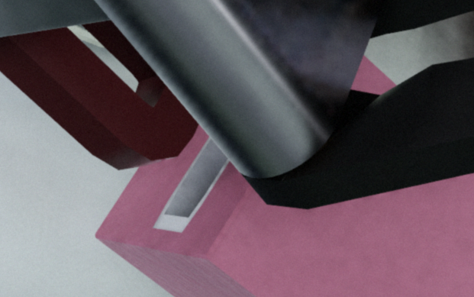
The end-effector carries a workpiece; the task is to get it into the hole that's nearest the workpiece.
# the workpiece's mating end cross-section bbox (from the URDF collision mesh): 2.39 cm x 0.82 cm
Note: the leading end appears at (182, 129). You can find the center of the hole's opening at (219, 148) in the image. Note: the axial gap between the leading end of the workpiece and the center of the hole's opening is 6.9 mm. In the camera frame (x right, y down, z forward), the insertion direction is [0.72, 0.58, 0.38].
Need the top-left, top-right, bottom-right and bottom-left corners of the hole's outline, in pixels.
(246, 83), (276, 82), (190, 217), (162, 214)
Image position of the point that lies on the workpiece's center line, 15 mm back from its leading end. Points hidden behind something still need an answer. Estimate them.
(115, 65)
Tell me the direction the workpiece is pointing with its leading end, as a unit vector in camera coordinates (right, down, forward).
[0.64, 0.61, 0.46]
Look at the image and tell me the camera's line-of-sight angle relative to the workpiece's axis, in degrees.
63.7
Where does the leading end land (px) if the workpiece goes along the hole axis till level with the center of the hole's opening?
(215, 156)
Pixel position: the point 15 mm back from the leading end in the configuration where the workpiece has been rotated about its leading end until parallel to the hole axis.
(108, 68)
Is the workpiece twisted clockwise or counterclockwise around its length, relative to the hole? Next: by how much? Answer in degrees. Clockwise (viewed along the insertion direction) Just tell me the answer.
20.4 degrees counterclockwise
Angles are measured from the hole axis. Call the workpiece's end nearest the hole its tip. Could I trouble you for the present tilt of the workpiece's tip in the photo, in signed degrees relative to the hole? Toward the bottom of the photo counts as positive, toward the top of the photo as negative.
+4.1°
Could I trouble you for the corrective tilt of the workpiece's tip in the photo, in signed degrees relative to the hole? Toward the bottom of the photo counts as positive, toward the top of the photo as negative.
-4.1°
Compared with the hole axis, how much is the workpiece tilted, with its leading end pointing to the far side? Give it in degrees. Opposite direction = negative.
4.8
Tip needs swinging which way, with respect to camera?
Toward the camera.
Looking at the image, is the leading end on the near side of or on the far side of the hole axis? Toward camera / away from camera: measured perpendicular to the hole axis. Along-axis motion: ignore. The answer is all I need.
near side
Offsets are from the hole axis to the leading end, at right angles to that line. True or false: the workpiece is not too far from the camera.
True
